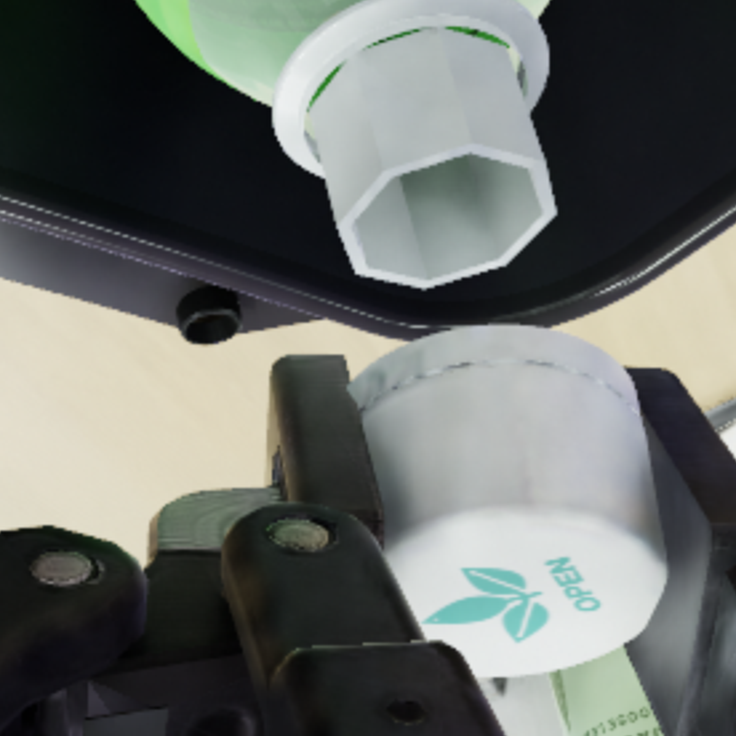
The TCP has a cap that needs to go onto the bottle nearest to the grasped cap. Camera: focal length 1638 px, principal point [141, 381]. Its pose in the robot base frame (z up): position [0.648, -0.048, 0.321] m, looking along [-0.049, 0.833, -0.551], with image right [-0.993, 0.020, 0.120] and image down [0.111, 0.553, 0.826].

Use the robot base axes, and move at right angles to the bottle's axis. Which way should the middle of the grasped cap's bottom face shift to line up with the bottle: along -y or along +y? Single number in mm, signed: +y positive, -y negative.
3

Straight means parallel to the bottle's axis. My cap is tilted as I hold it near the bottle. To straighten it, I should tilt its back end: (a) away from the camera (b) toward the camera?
a

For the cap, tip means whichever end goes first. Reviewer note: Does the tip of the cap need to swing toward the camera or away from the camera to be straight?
The tip needs to swing 7.4° toward the camera.

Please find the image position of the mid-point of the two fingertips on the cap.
[462, 444]

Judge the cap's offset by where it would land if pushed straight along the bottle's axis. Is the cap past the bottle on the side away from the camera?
No

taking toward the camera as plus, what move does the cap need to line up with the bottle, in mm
-4 mm

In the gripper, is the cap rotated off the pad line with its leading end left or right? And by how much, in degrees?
0.3 degrees left

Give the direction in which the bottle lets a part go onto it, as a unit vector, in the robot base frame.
[0.00, 0.00, -1.00]

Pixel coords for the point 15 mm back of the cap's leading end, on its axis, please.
[496, 549]

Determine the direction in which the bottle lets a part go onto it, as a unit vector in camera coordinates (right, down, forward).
[-0.12, -0.83, 0.55]

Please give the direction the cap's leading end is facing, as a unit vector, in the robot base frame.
[-0.15, 0.09, -0.99]

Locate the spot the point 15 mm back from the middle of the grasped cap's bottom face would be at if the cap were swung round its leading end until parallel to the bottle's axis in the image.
[518, 555]

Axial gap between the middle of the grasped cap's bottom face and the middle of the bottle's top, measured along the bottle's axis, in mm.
27 mm

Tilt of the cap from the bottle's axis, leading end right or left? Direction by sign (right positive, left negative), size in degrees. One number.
6.7

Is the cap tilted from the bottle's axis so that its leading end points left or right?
Right

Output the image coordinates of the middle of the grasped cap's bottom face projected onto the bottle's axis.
[508, 430]

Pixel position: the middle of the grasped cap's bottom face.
[480, 419]

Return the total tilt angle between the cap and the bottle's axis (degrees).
9.9
